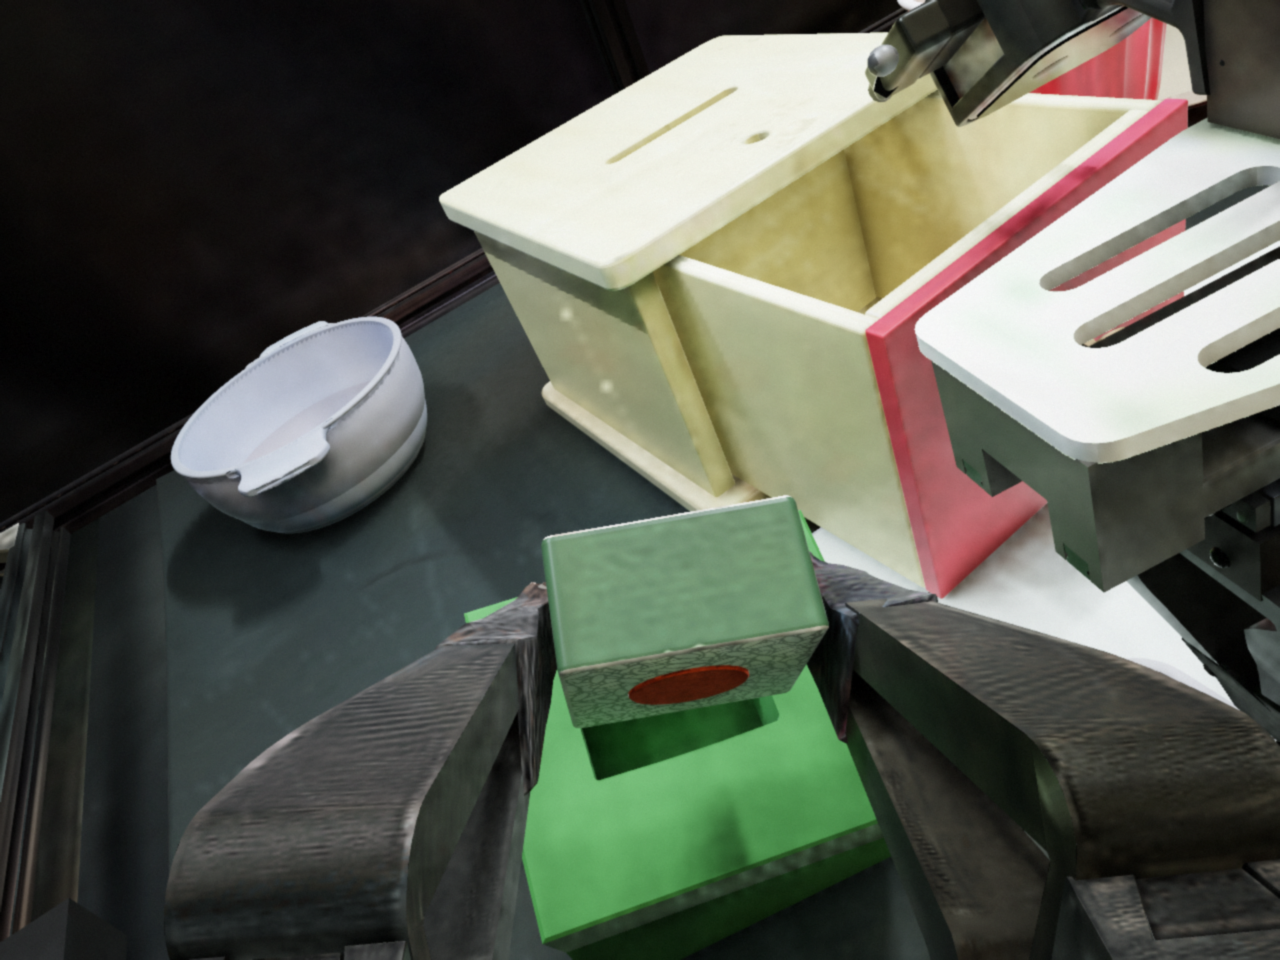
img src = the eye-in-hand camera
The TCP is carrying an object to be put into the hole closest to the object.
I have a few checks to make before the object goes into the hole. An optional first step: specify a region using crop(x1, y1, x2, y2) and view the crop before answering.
crop(500, 470, 870, 840)
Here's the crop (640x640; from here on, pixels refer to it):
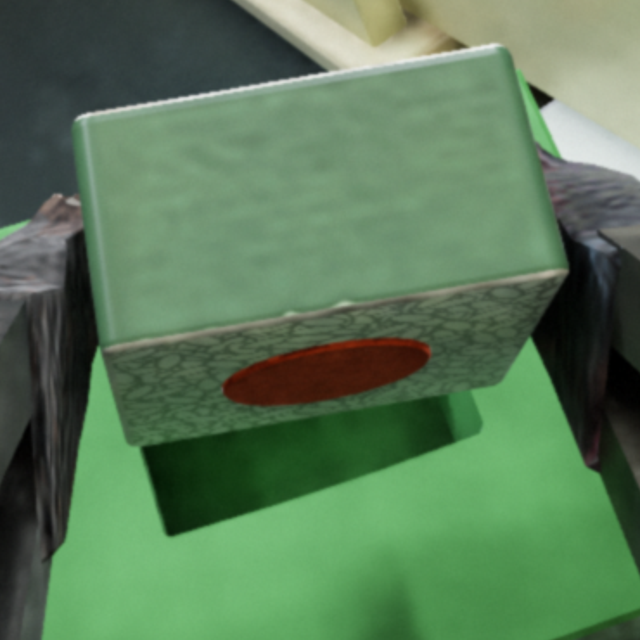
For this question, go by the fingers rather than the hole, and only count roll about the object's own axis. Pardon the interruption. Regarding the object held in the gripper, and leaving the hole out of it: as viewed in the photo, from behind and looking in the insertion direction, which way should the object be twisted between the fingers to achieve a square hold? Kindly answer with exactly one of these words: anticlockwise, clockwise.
clockwise
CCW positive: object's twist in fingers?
+5°
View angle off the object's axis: 15°
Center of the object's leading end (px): [296, 311]
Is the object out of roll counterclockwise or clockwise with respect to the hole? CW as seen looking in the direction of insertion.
Clockwise
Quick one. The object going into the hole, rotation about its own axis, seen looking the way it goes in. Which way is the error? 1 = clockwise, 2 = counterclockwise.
1
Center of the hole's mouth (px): [296, 392]
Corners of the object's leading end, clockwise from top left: [99, 241], [454, 181], [503, 385], [127, 452]
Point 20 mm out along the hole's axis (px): [295, 339]
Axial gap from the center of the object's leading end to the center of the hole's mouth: 29.5 mm
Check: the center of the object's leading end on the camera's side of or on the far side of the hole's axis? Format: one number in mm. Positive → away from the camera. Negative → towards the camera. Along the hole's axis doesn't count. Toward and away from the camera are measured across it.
-0.3
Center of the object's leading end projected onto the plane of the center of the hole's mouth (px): [297, 395]
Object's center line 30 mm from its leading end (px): [304, 217]
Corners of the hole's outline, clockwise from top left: [111, 353], [415, 255], [487, 433], [166, 542]
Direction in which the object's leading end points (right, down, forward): [0.01, 0.43, 0.90]
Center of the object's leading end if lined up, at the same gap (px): [295, 309]
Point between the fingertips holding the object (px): [290, 205]
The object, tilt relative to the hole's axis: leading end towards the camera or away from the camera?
Away
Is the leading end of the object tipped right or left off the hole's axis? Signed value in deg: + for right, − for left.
-1
